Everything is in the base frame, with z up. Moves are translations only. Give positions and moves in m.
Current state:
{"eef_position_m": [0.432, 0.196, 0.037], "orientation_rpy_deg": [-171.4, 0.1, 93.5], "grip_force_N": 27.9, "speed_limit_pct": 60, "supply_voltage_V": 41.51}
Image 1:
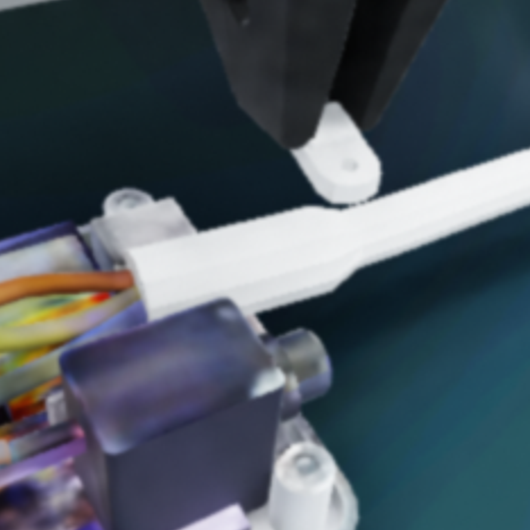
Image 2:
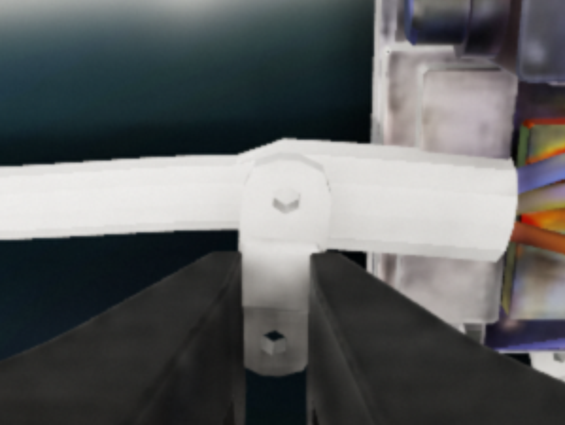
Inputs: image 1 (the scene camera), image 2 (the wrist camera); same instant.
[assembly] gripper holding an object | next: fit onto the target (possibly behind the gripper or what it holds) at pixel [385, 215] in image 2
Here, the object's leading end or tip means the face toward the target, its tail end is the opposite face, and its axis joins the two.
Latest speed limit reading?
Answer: 60%
